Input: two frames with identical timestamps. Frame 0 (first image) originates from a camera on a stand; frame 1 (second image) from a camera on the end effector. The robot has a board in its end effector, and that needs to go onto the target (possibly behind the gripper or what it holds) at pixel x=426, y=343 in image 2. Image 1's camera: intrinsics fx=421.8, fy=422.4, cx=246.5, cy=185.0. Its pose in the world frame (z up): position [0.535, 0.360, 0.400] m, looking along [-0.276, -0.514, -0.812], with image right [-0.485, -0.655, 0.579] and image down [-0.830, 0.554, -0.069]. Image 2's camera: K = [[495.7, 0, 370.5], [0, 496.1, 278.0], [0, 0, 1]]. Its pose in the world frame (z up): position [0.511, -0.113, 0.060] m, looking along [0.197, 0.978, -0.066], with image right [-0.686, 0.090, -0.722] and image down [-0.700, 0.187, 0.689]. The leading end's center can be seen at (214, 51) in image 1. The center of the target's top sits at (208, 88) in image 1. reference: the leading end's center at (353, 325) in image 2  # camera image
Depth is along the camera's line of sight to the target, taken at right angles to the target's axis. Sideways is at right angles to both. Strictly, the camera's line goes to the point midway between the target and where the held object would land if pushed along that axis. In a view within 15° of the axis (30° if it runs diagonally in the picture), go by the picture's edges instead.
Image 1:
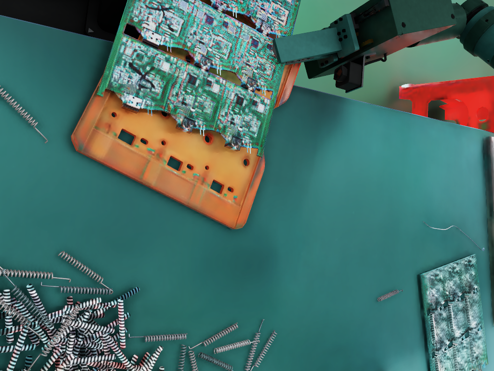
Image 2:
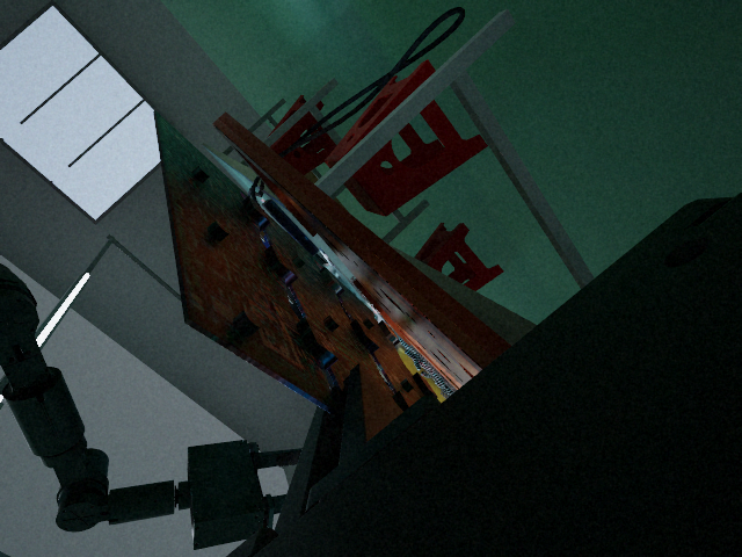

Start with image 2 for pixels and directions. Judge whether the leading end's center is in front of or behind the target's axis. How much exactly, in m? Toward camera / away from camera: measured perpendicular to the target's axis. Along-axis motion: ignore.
0.0114 m in front
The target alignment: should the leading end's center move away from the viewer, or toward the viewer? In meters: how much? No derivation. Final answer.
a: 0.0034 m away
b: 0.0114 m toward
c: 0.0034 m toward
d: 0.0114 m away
d
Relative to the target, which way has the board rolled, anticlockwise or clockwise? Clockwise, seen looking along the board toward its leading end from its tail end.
Anticlockwise
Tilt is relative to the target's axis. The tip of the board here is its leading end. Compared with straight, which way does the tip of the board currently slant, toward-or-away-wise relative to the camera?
Toward the camera
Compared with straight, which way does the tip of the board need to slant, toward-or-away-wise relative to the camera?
Away from the camera
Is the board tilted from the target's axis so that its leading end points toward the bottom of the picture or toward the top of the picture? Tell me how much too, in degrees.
3 degrees down
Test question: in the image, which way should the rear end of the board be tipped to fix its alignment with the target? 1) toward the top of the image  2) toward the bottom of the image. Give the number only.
2
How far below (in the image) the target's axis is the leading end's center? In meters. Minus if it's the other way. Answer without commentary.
-0.0286
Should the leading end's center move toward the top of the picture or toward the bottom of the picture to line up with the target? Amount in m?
0.0286 m down
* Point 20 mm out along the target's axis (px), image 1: (219, 83)
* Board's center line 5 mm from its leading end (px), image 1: (216, 49)
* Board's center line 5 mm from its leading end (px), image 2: (344, 333)
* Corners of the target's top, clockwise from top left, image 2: (235, 139), (511, 384), (593, 520), (401, 331)
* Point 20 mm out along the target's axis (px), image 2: (395, 373)
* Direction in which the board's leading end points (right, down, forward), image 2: [0.75, -0.66, -0.08]
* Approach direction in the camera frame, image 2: [0.72, -0.69, 0.07]
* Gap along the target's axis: 0.0187 m
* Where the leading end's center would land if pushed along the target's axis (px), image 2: (383, 296)
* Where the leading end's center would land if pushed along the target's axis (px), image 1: (204, 57)
